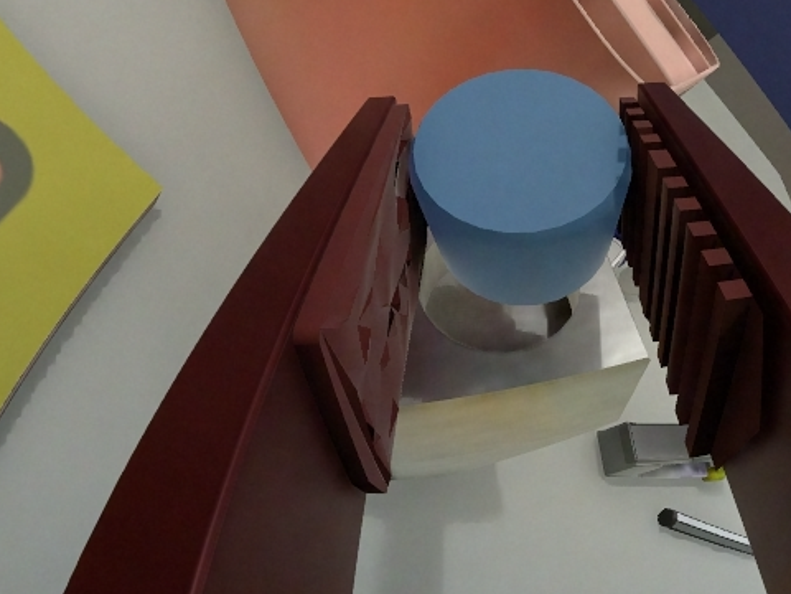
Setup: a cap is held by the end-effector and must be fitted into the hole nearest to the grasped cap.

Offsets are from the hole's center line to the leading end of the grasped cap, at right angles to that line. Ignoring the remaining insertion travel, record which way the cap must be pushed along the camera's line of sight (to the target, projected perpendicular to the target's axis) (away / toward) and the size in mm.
Away, 1.0 mm

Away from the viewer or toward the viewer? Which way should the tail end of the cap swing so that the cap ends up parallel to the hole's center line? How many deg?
Away, 6°

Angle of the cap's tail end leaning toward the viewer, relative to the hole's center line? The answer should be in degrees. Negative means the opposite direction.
6

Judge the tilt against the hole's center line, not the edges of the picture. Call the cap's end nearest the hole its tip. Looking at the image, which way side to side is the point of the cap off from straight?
Right

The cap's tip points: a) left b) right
b

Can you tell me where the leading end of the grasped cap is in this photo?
(524, 232)

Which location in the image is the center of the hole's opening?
(498, 279)

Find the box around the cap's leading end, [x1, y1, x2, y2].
[441, 166, 609, 309]

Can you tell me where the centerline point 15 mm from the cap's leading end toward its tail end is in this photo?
(521, 171)

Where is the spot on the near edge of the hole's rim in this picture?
(495, 352)

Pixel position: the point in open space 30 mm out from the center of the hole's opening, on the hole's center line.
(500, 153)

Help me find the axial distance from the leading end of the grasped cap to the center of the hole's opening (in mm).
14.7 mm

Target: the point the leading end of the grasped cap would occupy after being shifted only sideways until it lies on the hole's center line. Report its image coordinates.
(499, 226)

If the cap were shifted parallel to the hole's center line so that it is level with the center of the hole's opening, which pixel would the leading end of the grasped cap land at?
(521, 285)
